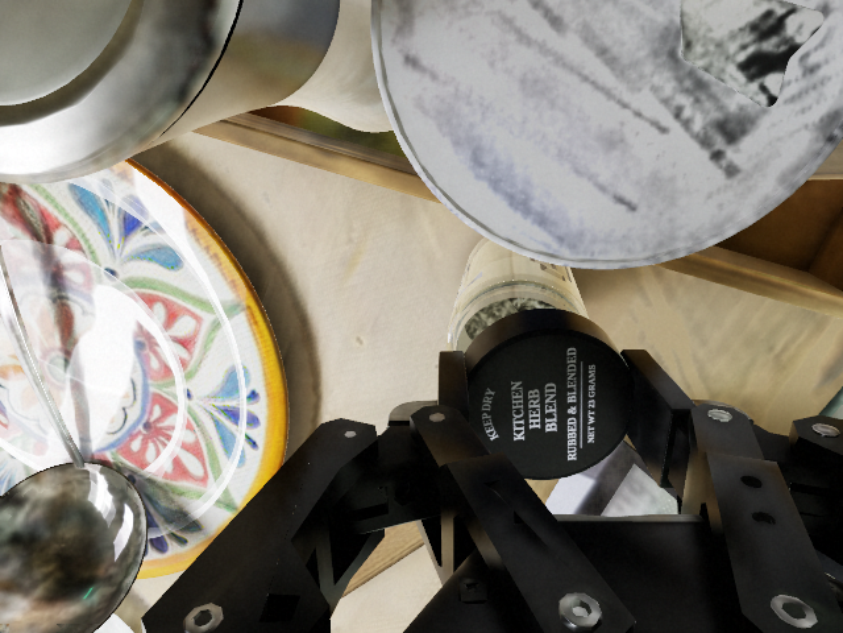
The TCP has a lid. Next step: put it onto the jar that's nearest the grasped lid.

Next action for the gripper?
Swing the lid's back end 7° to the left and 4° nearer to the camera, pivoting on its leading end. Move the lid 5 mm to the left and 6 mm nearer to the camera. Then slide it straight on.
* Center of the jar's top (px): (519, 360)
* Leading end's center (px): (538, 384)
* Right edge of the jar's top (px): (594, 356)
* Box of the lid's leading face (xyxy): [455, 307, 622, 452]
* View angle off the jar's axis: 24°
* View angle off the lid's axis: 31°
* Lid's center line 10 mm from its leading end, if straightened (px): (540, 400)
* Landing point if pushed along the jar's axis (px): (537, 376)
